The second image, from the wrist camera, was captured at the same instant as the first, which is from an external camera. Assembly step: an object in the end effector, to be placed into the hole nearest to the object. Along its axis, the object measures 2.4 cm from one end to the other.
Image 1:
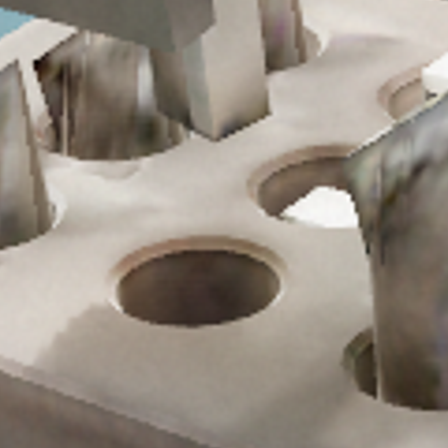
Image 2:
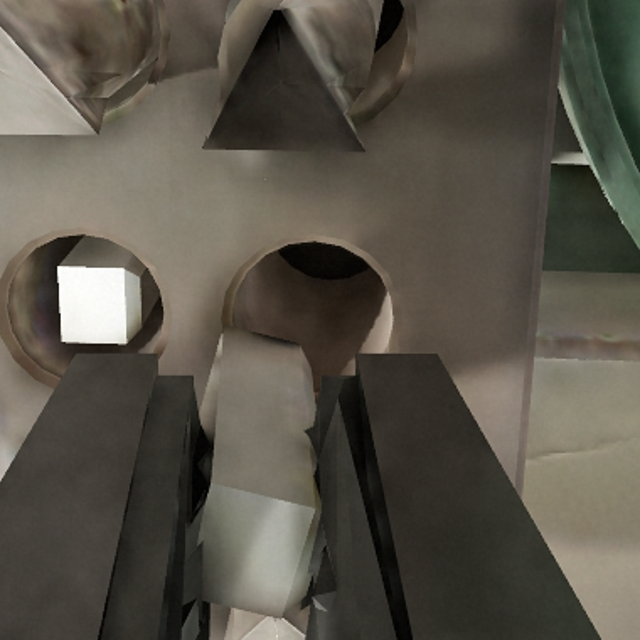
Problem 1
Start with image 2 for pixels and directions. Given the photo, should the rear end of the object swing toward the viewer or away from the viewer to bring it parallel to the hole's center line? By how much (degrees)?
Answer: 3° away

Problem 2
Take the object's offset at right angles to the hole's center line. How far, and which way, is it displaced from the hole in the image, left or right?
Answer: 2.8 mm left

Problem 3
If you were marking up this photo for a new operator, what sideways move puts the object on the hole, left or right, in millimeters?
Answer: Right, 2.8 mm

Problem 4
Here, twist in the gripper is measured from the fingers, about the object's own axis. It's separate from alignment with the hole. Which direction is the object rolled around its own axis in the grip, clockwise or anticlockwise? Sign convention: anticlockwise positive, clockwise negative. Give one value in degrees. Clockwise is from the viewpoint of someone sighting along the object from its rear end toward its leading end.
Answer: -15

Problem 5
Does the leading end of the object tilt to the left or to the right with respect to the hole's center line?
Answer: Left

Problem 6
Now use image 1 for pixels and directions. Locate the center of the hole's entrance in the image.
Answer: (196, 281)

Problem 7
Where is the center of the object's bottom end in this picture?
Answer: (210, 116)

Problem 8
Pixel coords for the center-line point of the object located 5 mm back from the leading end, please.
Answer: (202, 56)

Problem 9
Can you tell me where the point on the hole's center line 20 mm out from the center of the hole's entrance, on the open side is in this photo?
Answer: (174, 29)

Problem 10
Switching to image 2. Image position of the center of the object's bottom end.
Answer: (257, 378)

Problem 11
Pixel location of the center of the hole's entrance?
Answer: (311, 321)

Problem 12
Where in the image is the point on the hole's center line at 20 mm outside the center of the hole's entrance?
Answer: (290, 435)

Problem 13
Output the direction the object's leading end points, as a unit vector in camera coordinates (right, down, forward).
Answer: [-0.02, -0.29, 0.96]

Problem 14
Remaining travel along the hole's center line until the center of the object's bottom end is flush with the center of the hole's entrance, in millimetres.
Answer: 12.1 mm

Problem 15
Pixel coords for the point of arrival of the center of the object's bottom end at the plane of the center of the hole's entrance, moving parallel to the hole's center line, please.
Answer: (273, 316)

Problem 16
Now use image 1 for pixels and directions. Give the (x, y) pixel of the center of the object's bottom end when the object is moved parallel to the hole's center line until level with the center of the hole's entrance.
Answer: (223, 265)
